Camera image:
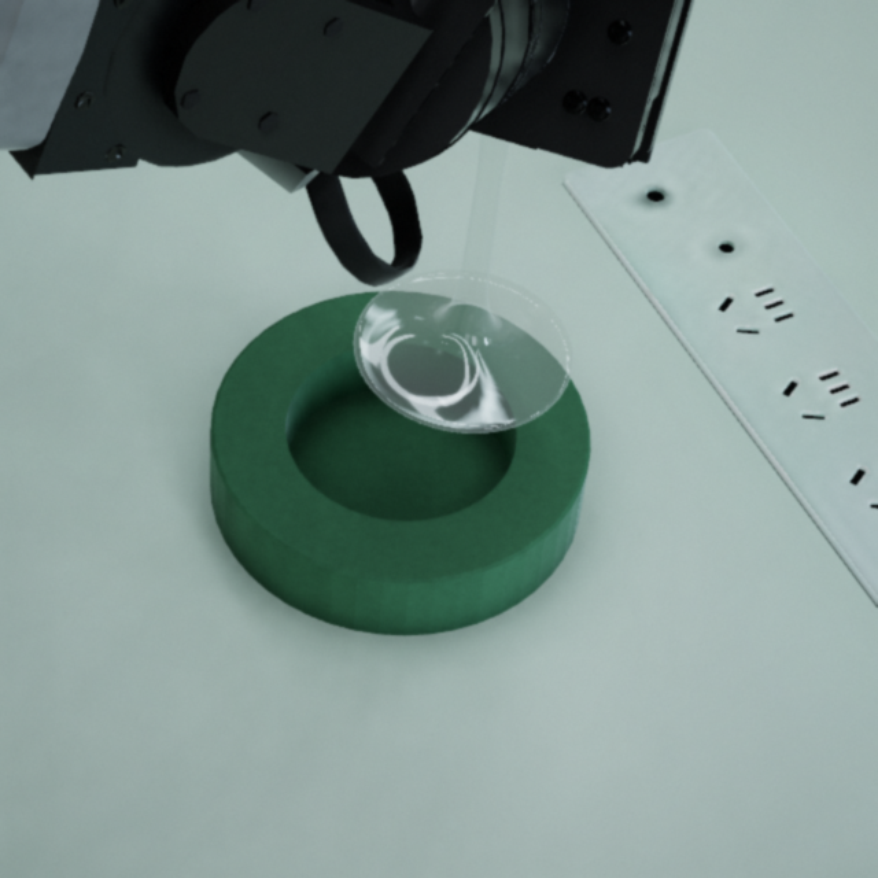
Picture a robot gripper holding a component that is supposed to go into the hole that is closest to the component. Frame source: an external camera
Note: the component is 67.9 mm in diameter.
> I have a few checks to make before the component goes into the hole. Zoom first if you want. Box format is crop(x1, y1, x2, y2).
crop(240, 70, 770, 600)
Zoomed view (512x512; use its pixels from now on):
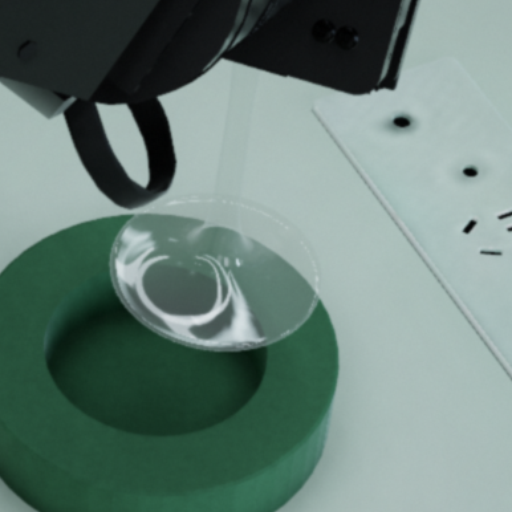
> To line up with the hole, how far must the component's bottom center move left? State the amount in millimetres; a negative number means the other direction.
+17
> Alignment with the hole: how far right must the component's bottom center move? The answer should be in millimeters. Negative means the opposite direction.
-17
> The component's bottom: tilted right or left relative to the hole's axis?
left
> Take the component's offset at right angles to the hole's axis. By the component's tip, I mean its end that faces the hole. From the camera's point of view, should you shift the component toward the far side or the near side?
The near side
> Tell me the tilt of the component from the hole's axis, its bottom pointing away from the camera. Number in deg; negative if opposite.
-3
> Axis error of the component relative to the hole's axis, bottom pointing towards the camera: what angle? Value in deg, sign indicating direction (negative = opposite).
+3
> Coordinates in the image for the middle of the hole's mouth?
(156, 347)
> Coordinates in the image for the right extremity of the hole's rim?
(267, 359)
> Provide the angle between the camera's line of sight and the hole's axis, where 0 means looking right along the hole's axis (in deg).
40°
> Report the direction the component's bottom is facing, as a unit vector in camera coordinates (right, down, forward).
[-0.10, 0.67, 0.73]
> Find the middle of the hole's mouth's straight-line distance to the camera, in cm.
90.5 cm
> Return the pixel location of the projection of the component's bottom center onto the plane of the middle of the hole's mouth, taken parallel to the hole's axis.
(207, 348)
